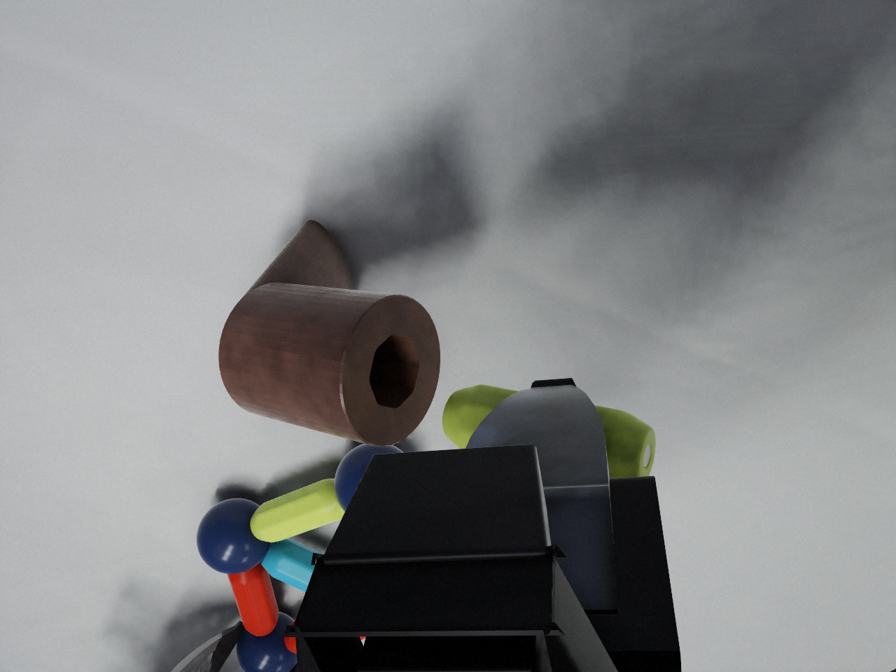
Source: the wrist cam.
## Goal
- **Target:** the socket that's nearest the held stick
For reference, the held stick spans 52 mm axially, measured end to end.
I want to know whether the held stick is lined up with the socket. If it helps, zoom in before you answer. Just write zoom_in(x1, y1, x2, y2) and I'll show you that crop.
zoom_in(310, 212, 770, 672)
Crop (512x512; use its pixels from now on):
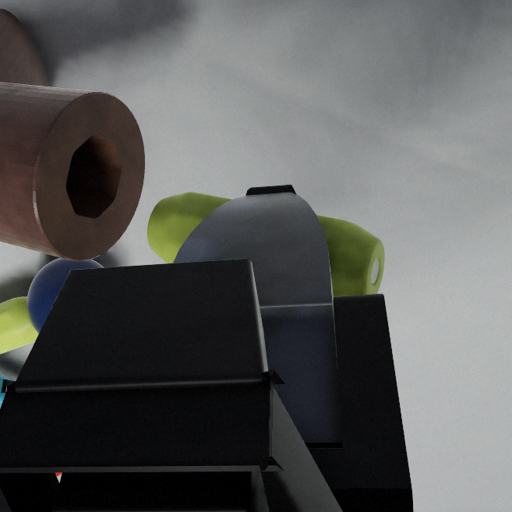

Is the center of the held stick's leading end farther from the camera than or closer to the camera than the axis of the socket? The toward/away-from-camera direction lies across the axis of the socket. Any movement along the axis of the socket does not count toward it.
Farther

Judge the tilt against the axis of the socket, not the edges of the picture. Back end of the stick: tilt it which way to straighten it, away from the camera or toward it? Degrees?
Toward the camera, 4°
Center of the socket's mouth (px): (95, 177)
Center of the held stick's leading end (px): (161, 225)
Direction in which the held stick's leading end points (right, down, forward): [-0.84, -0.12, 0.53]
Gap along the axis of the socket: 18.6 mm
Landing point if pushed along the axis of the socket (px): (101, 212)
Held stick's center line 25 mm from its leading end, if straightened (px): (252, 244)
